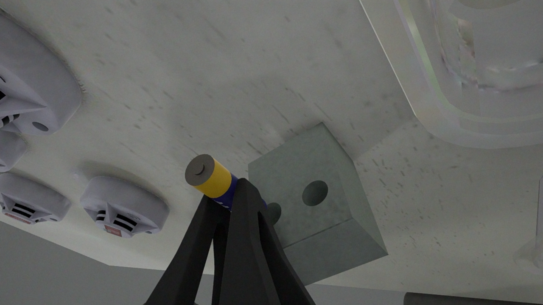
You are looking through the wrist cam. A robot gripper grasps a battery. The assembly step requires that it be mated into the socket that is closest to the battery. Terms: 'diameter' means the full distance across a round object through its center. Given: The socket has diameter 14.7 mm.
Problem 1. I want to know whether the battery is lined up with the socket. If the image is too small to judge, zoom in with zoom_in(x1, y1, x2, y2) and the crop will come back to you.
zoom_in(180, 130, 330, 280)
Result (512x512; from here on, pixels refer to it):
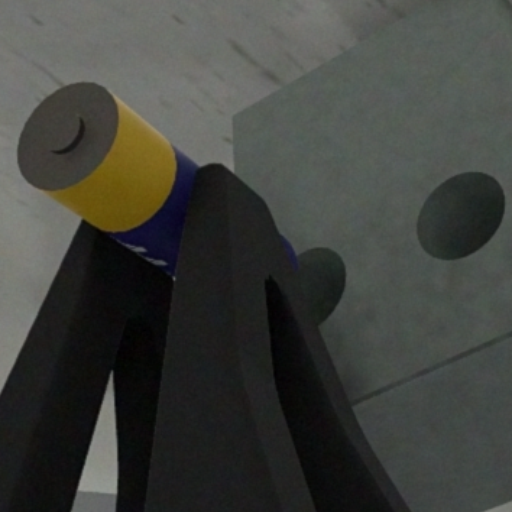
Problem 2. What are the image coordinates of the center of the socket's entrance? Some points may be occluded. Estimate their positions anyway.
(306,290)
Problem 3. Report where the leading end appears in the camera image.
(256,274)
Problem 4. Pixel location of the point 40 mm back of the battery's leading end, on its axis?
(108,165)
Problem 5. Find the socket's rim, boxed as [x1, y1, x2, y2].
[268, 247, 346, 334]
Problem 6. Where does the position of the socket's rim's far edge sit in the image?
(280,270)
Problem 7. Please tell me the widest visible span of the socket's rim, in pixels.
97 px
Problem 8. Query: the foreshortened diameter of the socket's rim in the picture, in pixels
66 px
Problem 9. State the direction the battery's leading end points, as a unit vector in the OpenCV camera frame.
[0.40, 0.47, 0.79]
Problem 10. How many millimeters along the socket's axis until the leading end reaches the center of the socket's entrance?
10 mm
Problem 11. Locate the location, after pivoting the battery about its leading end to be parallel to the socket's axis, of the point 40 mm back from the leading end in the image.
(64,128)
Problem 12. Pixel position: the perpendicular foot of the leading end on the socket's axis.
(266,258)
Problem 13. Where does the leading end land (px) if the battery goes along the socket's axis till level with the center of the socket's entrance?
(297,305)
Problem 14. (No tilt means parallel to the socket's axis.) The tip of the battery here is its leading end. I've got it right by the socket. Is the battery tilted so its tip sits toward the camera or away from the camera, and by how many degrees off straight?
Tip away from the camera, 16°
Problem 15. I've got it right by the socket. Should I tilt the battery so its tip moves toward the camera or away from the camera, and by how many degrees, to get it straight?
Tip toward the camera, 16°
